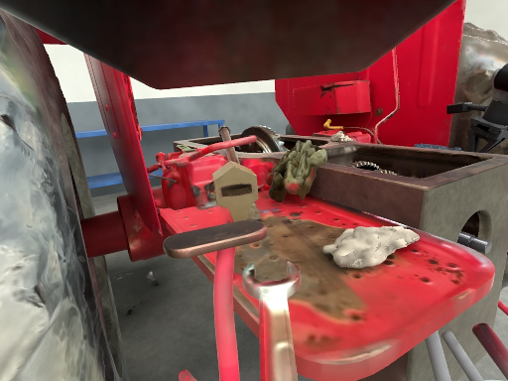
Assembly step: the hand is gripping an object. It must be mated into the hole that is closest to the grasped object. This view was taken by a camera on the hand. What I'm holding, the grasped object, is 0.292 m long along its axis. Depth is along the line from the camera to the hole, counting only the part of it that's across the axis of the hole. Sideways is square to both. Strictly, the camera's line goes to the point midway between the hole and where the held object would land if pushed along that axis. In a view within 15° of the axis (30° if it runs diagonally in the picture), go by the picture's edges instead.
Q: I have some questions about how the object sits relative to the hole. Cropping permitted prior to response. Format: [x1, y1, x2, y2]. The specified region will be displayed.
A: [100, 111, 370, 381]
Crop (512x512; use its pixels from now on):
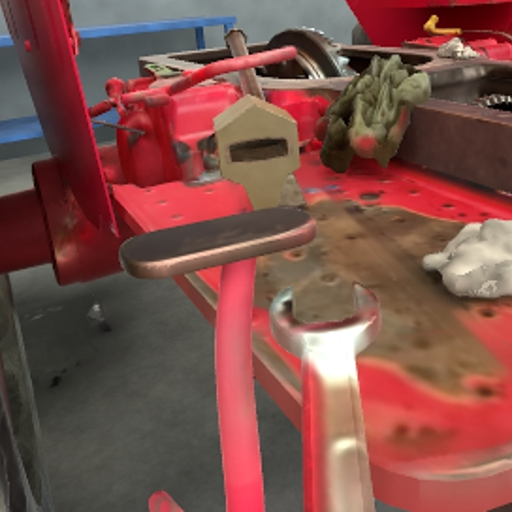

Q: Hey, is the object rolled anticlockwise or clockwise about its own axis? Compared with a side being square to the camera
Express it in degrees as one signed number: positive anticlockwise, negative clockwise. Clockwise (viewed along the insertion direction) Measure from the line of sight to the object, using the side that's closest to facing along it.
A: 1

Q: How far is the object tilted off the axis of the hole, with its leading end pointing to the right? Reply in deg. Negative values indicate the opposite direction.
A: 11

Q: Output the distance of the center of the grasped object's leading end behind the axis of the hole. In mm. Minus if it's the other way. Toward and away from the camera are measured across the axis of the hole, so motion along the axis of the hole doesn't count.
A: -4.7

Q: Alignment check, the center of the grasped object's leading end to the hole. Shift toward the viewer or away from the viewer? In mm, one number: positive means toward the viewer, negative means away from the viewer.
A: -4.7

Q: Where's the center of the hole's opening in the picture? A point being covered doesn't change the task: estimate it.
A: (259, 150)

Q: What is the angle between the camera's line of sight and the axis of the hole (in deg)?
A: 16

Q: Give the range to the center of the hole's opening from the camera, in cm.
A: 38.4 cm

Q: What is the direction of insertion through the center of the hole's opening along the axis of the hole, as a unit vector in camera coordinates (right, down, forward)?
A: [-0.18, -0.26, 0.95]

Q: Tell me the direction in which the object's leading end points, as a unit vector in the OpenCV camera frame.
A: [0.02, -0.30, 0.95]

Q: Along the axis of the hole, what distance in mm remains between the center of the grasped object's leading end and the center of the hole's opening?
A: Unclear from this far: probably 196 to 235 mm. A closer look would settle it.

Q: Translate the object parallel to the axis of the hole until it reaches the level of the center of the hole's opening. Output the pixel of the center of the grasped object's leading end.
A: (255, 144)
